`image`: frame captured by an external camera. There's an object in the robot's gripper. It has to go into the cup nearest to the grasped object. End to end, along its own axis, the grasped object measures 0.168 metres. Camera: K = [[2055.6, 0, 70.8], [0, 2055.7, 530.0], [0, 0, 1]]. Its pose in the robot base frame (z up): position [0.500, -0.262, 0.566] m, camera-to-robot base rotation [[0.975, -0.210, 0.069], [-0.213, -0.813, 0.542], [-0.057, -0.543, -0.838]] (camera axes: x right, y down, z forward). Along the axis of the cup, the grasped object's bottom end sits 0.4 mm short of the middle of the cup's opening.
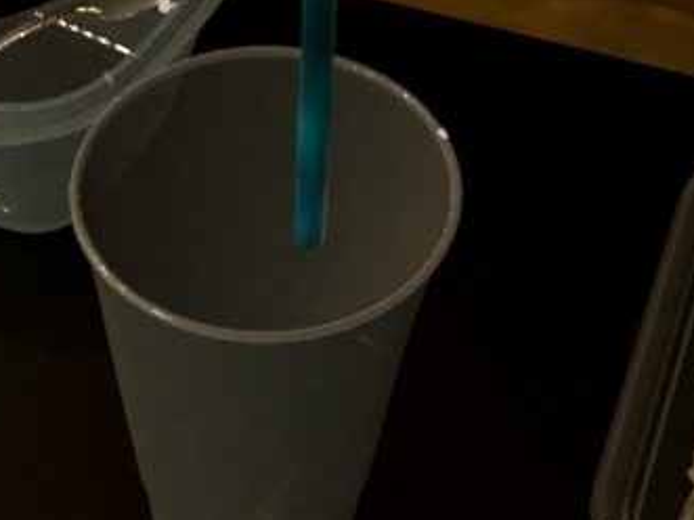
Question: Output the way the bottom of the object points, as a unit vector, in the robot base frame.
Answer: [0.01, -0.01, -1.00]
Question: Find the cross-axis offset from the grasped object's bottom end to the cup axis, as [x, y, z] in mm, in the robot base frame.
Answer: [-5.6, 21.1, 0.0]
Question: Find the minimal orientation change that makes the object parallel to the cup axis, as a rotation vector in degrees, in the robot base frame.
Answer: [1, 0, 0]
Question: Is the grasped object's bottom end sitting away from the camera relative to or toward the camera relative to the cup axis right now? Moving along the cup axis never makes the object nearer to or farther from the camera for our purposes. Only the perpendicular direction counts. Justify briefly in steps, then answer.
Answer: Bottom at (309, 240), cup at (264, 184)
Gap along the axis ≈ 0.4 mm
Pushed straight in, it lands at (309, 241)
Its miss has a component of 56.0 px toward the camera
Scale that way ≈ 3.03 px/mm
Offset = 56.0 / 3.03 = 18.5 mm
So: toward
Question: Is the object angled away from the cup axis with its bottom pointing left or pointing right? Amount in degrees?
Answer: right, 1°
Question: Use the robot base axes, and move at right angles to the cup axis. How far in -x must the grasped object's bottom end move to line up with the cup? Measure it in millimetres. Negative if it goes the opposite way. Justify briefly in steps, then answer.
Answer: Move right ≈ -11.7 mm, along [0.95, -0.30, 0.00]
Move away from the camera ≈ 18.5 mm, along [0.30, 0.95, 0.00]
x: -11.7 × 0.95 + 18.5 × 0.3 = -5.6 mm
So: 5.6
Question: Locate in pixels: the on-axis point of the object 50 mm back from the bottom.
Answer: (315, 93)
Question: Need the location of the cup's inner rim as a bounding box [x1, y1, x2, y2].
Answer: [79, 51, 452, 331]
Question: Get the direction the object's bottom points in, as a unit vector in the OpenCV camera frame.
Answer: [0.07, 0.55, 0.83]
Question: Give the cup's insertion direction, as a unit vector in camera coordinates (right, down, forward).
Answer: [0.06, 0.54, 0.84]
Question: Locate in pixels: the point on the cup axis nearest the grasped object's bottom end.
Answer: (264, 183)
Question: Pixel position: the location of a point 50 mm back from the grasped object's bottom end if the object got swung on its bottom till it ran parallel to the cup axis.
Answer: (318, 94)
